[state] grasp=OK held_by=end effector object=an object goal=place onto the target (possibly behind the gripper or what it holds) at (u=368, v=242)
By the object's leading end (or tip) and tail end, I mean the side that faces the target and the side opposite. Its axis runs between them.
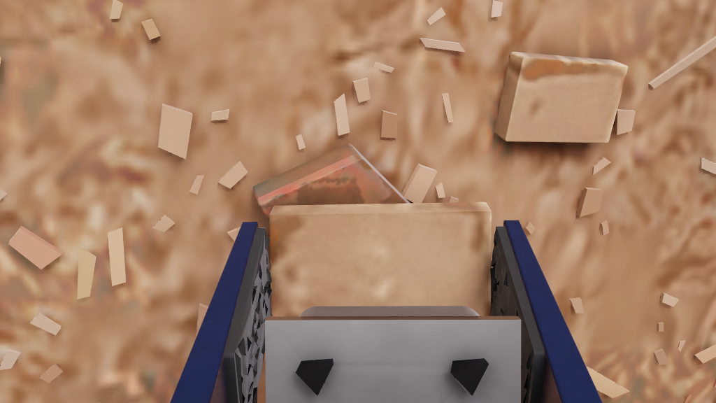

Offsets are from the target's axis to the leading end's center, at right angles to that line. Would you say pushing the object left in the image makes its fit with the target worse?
Yes
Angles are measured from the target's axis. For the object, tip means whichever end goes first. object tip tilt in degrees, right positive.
15
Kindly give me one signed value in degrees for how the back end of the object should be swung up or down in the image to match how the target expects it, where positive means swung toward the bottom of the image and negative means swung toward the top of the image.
+7°
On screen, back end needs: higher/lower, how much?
Lower, 7°
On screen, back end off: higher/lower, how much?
Higher, 7°
